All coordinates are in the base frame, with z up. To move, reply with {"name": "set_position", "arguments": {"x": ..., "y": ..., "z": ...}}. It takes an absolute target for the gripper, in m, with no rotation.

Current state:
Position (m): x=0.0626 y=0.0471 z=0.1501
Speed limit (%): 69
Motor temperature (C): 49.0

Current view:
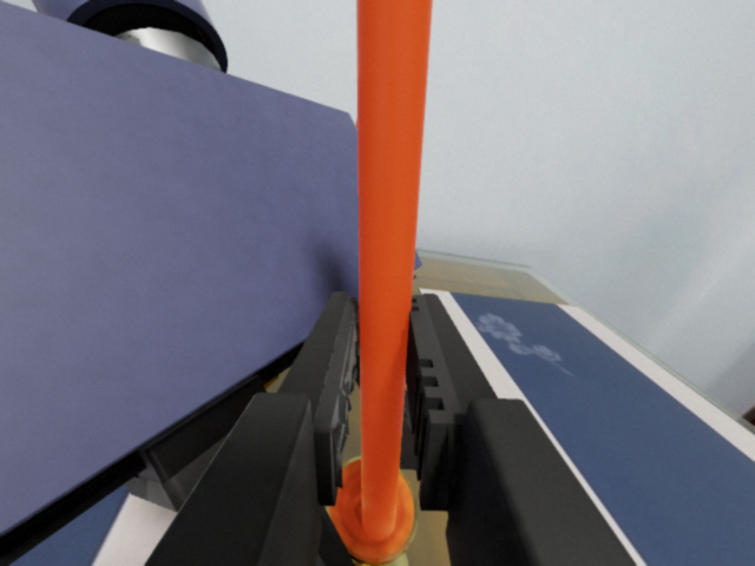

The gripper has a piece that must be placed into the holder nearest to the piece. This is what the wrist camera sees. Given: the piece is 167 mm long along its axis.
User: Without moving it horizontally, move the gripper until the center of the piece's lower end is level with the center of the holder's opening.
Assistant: {"name": "set_position", "arguments": {"x": 0.0626, "y": 0.0471, "z": 0.1490}}
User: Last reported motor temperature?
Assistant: 49.0 C
